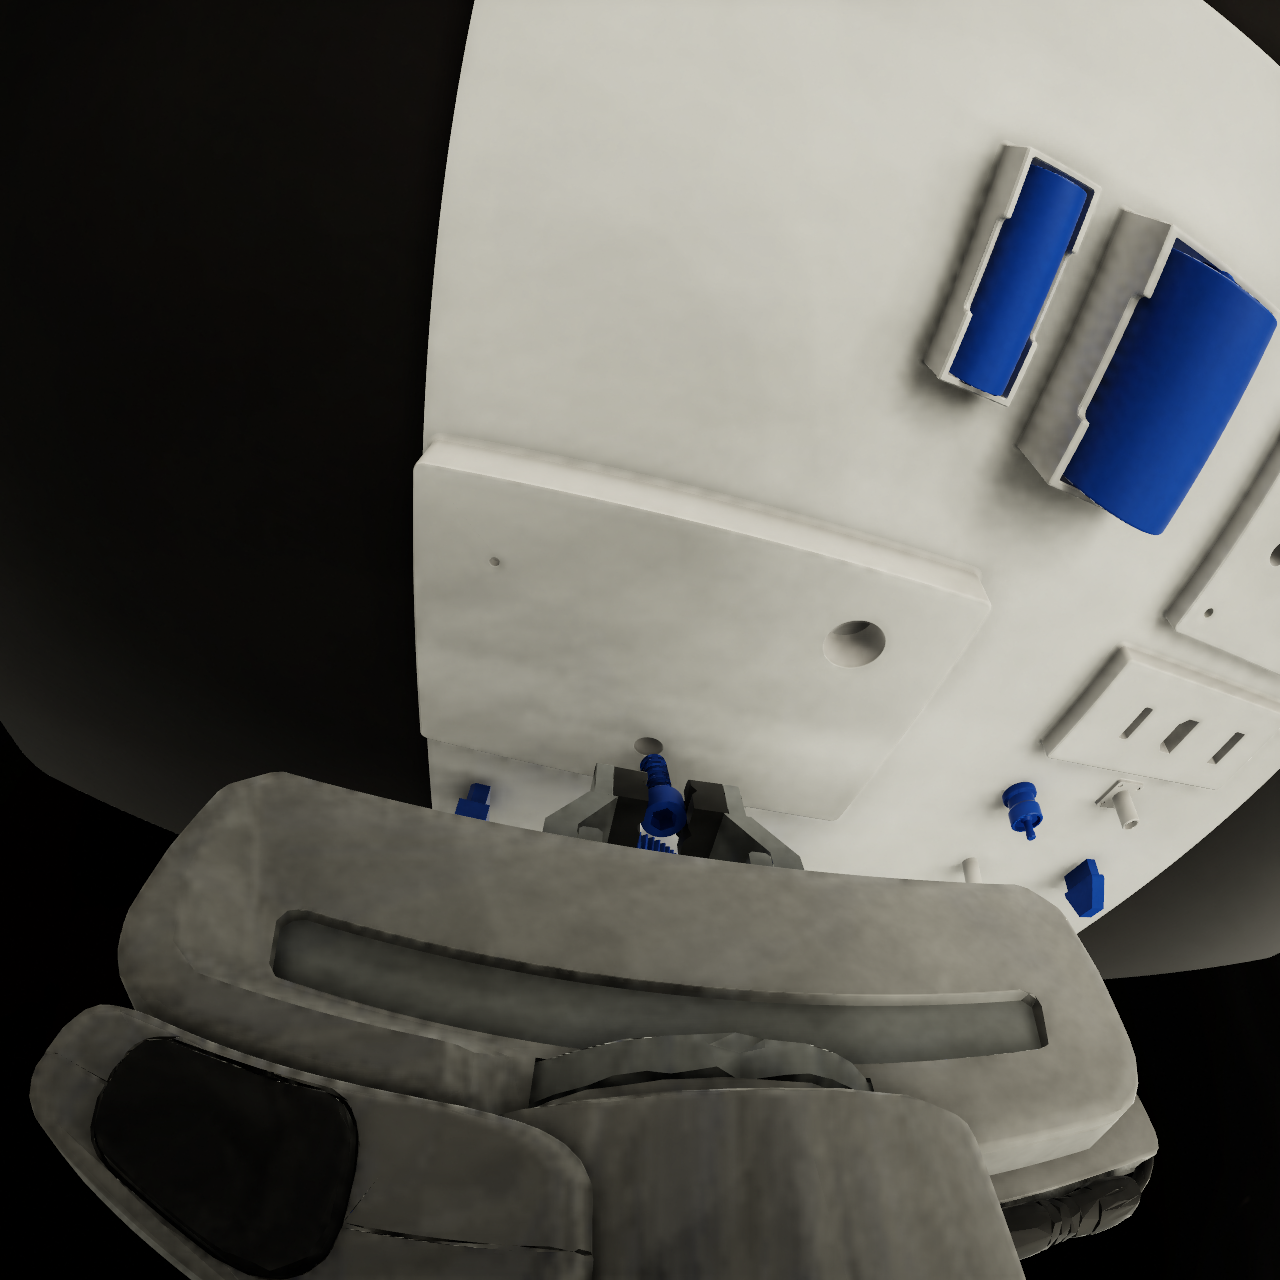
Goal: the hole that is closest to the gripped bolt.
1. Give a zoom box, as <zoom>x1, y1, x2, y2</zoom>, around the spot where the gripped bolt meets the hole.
<zoom>570, 700, 750, 880</zoom>
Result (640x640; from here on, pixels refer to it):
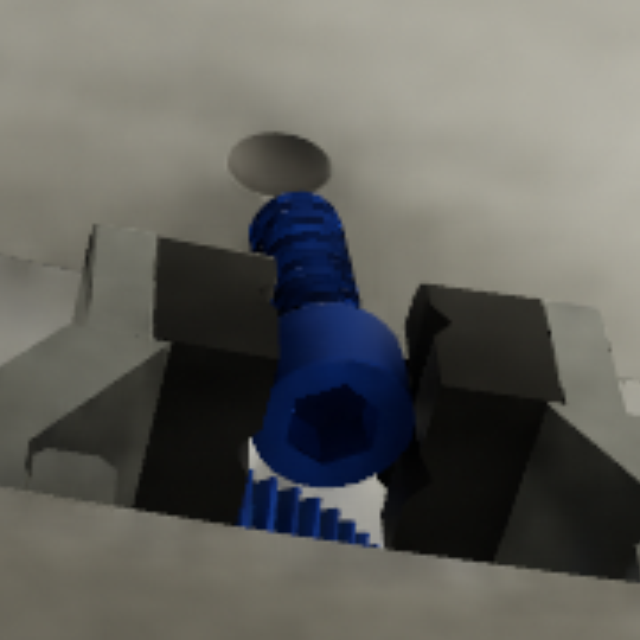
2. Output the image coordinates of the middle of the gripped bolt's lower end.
[295, 231]
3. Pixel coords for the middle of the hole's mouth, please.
[278, 167]
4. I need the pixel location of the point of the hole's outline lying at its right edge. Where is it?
[329, 172]
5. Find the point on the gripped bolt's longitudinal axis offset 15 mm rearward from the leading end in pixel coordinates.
[315, 330]
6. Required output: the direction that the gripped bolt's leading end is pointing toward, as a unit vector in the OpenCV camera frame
[-0.09, -0.37, 0.92]
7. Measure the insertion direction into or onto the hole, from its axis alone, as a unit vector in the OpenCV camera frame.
[0.10, -0.67, 0.74]
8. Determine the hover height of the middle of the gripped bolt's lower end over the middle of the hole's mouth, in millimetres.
6
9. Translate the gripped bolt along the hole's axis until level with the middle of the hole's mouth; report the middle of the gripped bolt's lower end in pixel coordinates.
[302, 173]
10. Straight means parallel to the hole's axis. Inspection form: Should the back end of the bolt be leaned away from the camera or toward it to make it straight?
The back end should be leaned 21° away from the camera.
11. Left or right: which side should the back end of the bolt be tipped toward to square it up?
Left
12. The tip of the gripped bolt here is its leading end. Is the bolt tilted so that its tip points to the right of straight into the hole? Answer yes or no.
no
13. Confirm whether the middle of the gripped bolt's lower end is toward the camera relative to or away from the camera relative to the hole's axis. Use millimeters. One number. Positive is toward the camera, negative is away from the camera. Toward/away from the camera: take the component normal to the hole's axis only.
-1
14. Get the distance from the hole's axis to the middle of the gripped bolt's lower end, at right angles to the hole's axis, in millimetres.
2
